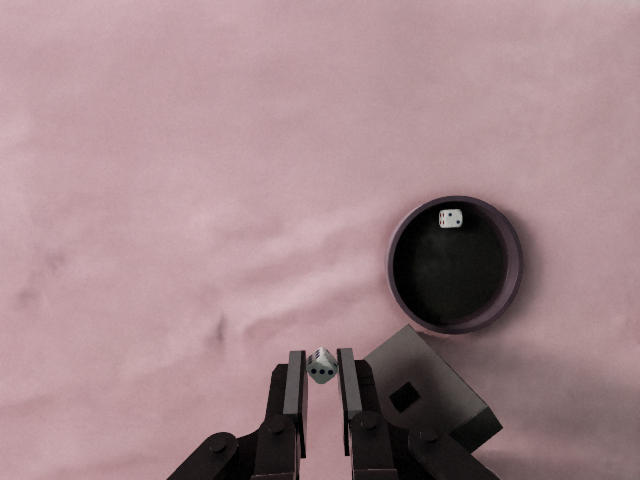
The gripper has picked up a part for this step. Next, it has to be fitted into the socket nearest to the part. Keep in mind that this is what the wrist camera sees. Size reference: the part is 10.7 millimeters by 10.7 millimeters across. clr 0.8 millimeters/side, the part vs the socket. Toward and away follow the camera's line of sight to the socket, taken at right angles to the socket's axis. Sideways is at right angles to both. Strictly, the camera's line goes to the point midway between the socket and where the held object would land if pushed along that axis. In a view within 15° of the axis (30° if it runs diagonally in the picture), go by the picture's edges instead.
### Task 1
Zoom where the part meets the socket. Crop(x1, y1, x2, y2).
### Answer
crop(290, 310, 460, 480)
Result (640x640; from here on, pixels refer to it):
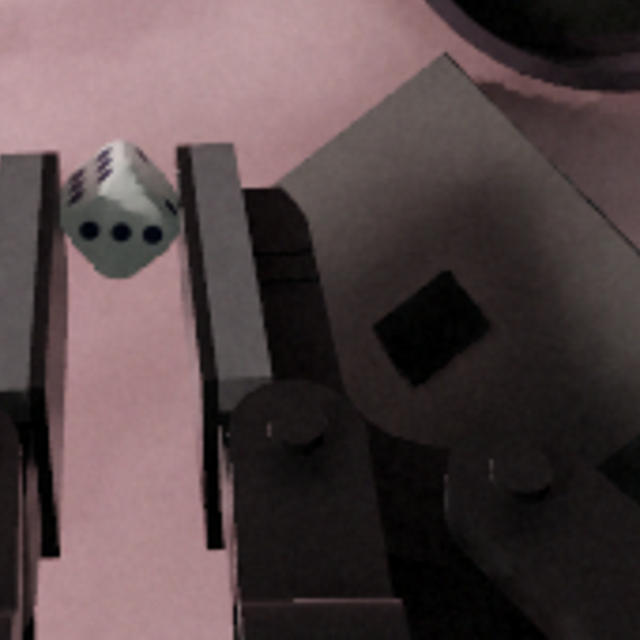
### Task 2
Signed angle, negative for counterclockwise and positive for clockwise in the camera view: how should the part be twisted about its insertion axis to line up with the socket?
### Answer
-7°
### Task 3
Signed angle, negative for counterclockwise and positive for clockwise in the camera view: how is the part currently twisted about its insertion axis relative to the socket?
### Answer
7°
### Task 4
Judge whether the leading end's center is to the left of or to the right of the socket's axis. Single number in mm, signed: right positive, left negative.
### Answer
-19.0
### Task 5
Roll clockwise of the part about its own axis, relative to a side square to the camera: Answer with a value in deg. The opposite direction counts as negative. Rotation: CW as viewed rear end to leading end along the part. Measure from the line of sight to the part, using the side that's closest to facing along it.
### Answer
18
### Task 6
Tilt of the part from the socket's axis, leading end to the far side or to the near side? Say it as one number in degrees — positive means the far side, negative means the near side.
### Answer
-11
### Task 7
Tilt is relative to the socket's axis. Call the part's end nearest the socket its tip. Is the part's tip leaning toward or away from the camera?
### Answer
It's leaning toward the camera.
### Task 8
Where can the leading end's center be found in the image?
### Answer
x=149, y=242
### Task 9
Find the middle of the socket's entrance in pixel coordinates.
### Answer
x=429, y=327
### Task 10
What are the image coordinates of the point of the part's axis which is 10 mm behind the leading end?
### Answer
x=94, y=180
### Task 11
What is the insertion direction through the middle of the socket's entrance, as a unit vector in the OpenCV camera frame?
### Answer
[0.56, 0.76, 0.34]
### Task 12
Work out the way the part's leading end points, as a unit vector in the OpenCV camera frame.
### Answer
[0.63, 0.76, 0.15]
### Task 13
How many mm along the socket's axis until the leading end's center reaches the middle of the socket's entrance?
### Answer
32.1 mm
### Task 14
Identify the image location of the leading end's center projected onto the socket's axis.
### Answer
x=291, y=151
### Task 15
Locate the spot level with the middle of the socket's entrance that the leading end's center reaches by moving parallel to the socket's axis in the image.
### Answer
x=294, y=411
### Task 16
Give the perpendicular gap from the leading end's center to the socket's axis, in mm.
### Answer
19.7
